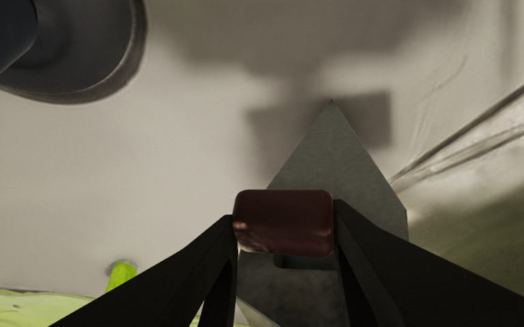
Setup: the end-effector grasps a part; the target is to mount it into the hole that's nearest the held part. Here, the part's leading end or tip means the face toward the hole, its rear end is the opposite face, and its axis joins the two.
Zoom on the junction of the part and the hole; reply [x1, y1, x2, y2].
[170, 67, 430, 327]
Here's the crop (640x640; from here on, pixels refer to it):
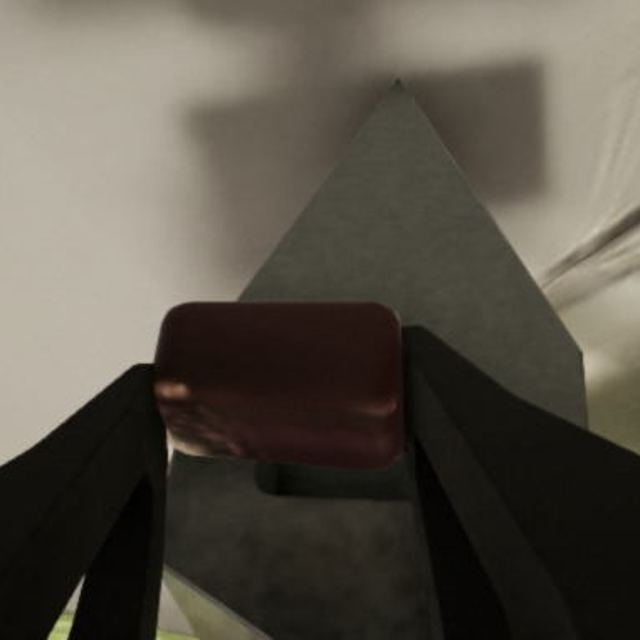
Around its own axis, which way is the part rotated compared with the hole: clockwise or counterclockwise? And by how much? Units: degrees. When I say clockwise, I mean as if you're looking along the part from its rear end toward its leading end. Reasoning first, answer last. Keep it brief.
Across its leading end, its midline runs from [182, 413] to [400, 424]
Matched to the hole, that would run from [181, 417] to [401, 420]
So it's rolled about 2° clockwise
Answer: 2° clockwise
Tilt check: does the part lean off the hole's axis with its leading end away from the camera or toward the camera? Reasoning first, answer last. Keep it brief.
Leading end at [288, 419]
20 mm back along its center line: [257, 355]
If it were straight, that would be at [257, 331]
The difference has a component of 21.7 px toward the camera
At about 6.15 px/mm, that's 21.7 / 6.15 = 3.5 mm
Its rear end leans asin(3.5 / 20) = 10° that way, so its leading end points away from the camera
Answer: away
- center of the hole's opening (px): [369, 452]
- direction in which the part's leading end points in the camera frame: [0.24, 0.53, 0.81]
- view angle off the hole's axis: 33°
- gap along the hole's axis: 13.5 mm
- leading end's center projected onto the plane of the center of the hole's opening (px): [306, 469]
